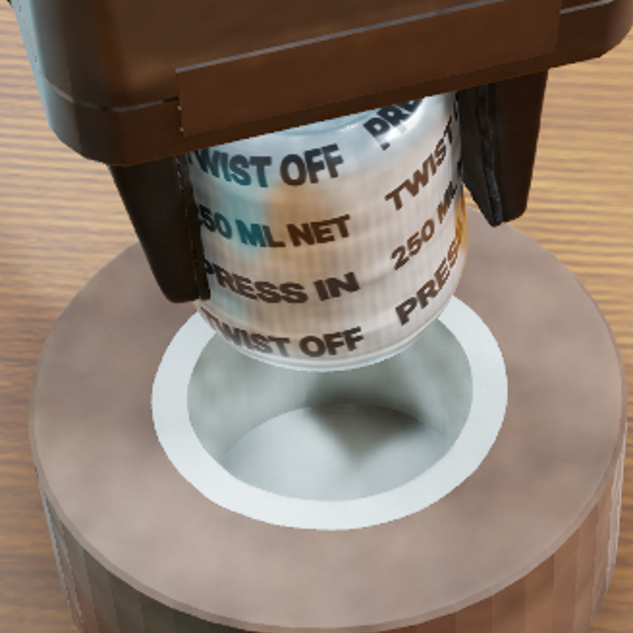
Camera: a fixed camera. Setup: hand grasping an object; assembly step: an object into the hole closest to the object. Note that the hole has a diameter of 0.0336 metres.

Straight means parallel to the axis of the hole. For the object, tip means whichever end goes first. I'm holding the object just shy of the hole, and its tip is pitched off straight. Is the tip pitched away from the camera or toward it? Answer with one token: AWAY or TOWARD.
AWAY
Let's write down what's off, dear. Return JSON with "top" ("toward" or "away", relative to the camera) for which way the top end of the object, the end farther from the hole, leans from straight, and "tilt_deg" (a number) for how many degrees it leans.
{"top": "toward", "tilt_deg": 6}
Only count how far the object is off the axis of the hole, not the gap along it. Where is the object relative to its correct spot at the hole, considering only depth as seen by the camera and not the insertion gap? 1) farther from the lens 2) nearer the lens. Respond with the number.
1
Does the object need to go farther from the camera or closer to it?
Closer to the camera, by 5.6 mm.
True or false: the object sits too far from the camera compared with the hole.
True
